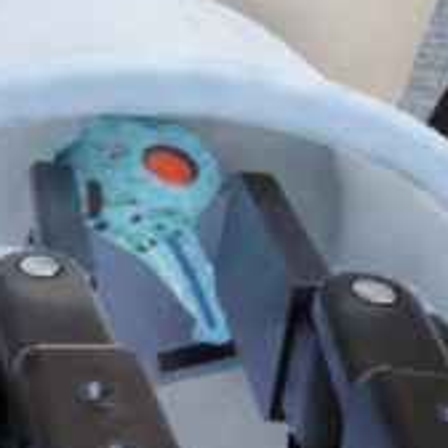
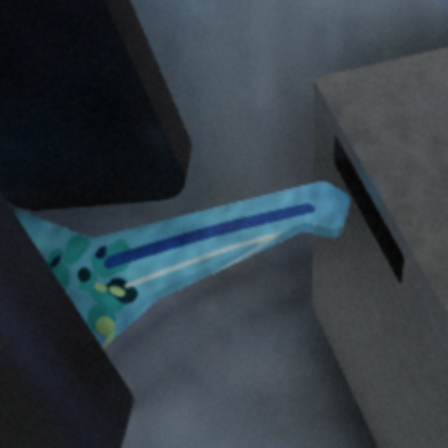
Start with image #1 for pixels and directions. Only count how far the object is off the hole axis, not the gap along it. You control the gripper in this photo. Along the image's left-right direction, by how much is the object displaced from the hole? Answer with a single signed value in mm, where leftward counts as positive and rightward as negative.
-2.3 mm
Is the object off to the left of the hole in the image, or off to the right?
It's off to the right.
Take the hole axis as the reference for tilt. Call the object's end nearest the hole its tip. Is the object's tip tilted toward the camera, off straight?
No.
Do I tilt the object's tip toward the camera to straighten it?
Yes.
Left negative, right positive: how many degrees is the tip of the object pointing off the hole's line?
6.7°
